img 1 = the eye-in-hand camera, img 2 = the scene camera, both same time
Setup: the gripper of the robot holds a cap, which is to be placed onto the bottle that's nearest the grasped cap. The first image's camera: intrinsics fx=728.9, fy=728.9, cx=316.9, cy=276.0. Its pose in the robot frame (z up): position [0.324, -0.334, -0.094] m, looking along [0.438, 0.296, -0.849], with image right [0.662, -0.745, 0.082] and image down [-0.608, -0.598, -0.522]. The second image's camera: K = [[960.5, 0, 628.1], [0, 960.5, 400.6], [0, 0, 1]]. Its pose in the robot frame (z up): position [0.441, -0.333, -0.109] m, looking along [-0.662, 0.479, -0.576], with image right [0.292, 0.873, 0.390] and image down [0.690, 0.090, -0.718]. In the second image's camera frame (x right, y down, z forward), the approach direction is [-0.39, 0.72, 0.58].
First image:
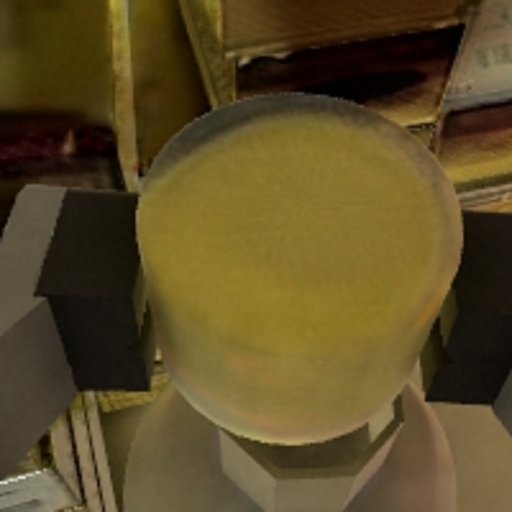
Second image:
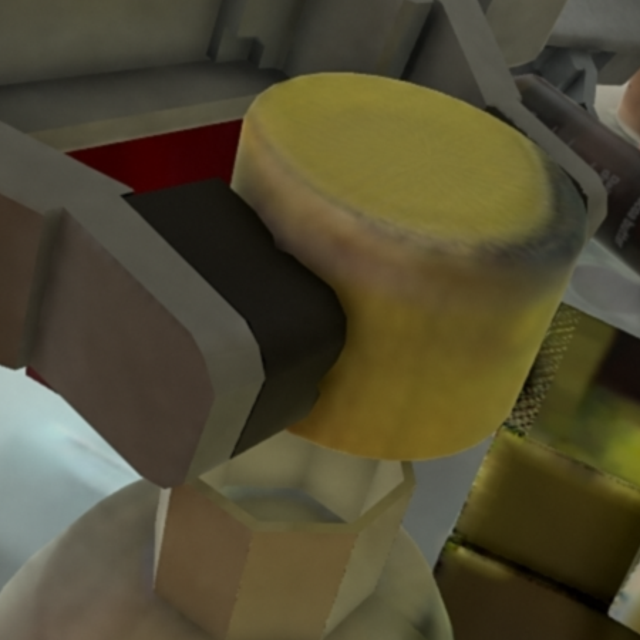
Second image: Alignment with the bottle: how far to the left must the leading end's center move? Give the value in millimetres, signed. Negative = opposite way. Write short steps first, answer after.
Leading end at [368, 353], bottle at [298, 443]
Gap along the axis ≈ 14.6 mm
Pushed straight on, it lands at [340, 445]
Its miss has a component of 40.5 px to the right
Scale that way ≈ 8.85 px/mm
Offset = 40.5 / 8.85 = 4.6 mm
Answer: +4.6
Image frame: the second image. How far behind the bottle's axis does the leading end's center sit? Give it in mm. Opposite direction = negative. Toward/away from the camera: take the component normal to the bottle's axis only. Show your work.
The second image: leading end at [368, 353], bottle at [298, 443]
The first image: leading end at [289, 322], bottle at [310, 388]
Let g be the gap along the axis, d the offset away from the second image's camera, and s the offset to the right in the second image
s ≈ 4.6 mm
In the second image it looks 11.4 mm out along the axis: 0.71 g + 0.7 d - 0.02 s = 11.4
In the first image it looks 7.9 mm out along the axis: 0.39 g - 0.62 d + 0.68 s = 7.9
Solving: g = 14.7 mm, d = 1.5 mm
Answer: +1.5
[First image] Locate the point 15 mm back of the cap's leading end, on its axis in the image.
[296, 258]
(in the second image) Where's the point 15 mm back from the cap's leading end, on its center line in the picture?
[404, 244]
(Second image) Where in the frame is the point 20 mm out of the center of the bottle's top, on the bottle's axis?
[335, 311]
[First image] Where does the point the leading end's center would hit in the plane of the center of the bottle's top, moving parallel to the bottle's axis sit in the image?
[284, 368]
